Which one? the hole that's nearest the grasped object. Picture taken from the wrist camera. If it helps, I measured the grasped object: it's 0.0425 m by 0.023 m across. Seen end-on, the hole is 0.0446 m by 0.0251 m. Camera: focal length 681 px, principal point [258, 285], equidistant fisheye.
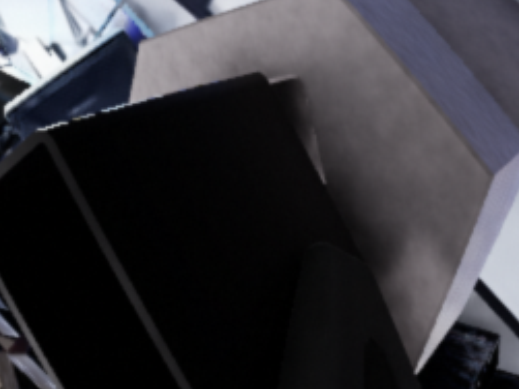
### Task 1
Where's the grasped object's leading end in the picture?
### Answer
[271, 200]
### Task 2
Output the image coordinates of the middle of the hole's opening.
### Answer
[268, 204]
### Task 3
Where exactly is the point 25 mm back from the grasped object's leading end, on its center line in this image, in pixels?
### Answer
[194, 247]
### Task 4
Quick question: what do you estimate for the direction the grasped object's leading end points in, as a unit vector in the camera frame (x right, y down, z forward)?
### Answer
[0.48, -0.38, 0.79]
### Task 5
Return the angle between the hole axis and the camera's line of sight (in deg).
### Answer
33
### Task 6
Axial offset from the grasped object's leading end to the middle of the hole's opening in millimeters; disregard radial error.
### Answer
3 mm
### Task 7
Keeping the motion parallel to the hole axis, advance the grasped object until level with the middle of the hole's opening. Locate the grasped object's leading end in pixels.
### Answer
[279, 197]
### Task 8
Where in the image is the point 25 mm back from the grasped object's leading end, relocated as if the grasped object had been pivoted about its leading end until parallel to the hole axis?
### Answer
[188, 238]
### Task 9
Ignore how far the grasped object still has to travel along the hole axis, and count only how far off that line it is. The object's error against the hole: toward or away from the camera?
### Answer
Toward
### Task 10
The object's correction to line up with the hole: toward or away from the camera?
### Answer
Away
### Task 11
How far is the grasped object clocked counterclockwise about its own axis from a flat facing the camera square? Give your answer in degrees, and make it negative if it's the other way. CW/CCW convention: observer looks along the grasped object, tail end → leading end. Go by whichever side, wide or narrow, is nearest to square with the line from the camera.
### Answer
-3
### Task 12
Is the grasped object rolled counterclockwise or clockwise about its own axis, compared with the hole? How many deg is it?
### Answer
16 degrees counterclockwise
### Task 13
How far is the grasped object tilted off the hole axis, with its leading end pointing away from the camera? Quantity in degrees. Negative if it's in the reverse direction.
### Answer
0
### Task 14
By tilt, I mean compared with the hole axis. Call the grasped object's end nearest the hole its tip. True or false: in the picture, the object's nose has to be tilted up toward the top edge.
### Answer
False
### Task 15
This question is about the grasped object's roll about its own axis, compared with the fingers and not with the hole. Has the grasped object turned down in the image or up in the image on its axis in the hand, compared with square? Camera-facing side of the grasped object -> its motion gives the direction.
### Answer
Up
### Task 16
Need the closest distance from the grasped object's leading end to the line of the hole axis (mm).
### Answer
3
